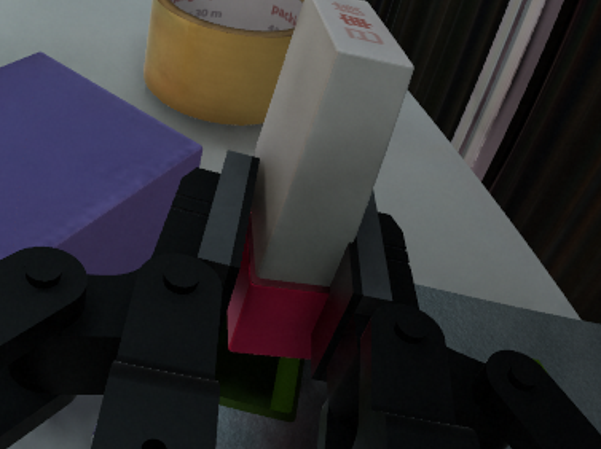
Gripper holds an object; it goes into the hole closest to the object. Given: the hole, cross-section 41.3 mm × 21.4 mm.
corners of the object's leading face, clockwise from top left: [225, 230], [294, 240], [313, 360], [228, 352]
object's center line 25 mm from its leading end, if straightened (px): [292, 207]
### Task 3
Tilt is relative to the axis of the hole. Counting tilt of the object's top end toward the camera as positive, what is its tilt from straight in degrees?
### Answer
-4.9°
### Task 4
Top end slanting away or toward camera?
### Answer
away
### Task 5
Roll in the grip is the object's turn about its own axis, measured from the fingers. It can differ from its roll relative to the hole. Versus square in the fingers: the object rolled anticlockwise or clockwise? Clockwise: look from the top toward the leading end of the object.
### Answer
anticlockwise
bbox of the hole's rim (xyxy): [195, 260, 311, 414]
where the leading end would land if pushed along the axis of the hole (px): [251, 329]
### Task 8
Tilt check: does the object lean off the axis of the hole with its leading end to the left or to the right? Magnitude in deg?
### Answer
0.8 degrees left
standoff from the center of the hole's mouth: 15.0 mm
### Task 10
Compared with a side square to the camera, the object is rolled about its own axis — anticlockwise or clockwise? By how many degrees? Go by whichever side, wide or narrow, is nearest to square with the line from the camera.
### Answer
17.3 degrees anticlockwise
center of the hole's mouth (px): [259, 331]
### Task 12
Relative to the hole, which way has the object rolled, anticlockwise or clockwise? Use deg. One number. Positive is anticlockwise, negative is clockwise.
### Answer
12.2
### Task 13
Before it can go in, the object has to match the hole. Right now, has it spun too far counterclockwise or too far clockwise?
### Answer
counterclockwise
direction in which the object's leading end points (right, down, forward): [-0.23, 0.83, 0.50]
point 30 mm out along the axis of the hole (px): [289, 245]
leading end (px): [265, 290]
